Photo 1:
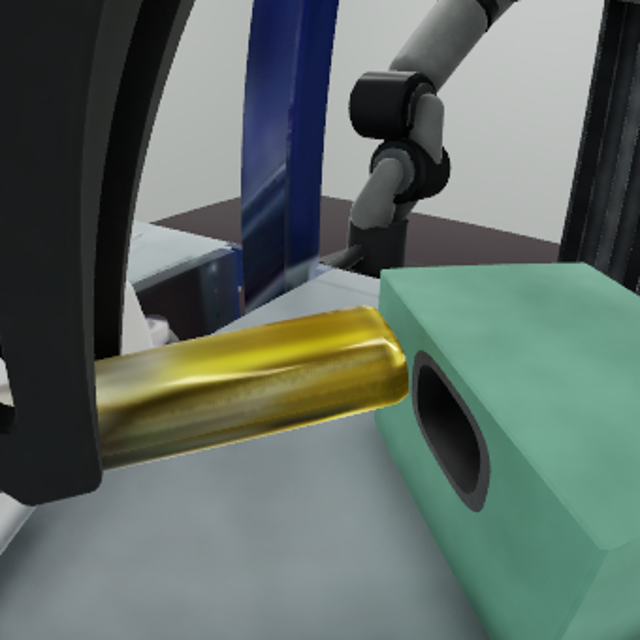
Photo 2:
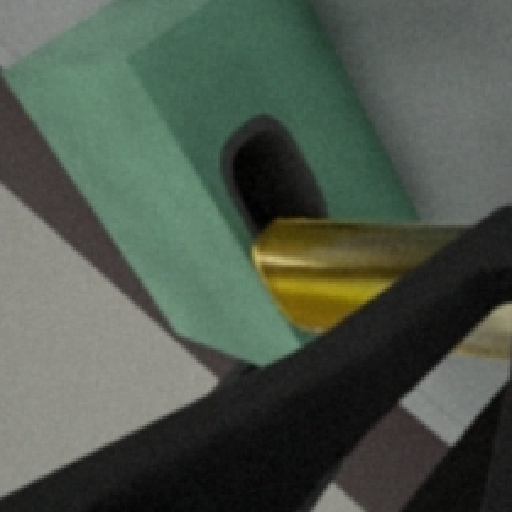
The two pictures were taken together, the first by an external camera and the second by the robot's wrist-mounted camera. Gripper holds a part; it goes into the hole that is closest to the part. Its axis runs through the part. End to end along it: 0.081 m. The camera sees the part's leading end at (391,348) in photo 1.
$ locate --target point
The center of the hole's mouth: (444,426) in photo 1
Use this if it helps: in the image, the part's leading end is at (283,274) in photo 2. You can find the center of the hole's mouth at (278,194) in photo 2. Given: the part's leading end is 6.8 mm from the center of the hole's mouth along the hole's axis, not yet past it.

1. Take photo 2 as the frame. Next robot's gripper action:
Swing the part's rear end 5° toward the bottom of the picture and 4° toward the viewer, pivoting on its leading end. Shift the part 13.8 mm toward the top of the picture. Then push it straight in.
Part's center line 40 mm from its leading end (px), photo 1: (146,402)
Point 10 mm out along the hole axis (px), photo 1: (386,437)
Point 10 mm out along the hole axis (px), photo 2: (312,198)
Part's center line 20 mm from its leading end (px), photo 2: (369,282)
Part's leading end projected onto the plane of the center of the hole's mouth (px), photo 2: (260,268)
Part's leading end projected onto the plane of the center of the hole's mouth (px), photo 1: (431,343)
